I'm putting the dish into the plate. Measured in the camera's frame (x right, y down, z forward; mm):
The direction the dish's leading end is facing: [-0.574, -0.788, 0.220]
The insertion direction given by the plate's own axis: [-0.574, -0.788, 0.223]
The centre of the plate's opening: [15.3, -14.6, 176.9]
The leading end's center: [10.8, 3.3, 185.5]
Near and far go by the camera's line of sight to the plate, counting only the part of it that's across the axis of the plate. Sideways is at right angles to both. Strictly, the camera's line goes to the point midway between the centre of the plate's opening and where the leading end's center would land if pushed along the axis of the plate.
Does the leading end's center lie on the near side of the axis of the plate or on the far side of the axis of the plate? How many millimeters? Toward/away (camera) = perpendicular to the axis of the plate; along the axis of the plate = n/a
9.9 mm to the far side
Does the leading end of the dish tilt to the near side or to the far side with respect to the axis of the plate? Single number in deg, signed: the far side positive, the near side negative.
-0.2
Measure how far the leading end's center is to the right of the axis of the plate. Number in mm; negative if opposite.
-14.9
